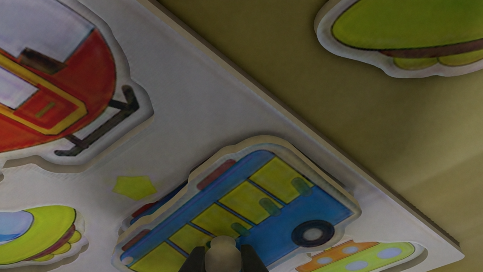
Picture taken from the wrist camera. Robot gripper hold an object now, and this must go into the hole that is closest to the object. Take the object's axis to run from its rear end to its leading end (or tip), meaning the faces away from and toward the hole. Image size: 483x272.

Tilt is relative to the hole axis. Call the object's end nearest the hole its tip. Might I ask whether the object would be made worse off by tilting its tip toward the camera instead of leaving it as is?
No

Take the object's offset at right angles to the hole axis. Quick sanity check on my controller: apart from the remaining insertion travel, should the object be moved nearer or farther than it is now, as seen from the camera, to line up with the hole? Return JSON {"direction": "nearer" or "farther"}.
{"direction": "farther"}

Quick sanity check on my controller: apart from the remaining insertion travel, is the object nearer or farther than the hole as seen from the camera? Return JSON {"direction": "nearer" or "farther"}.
{"direction": "nearer"}
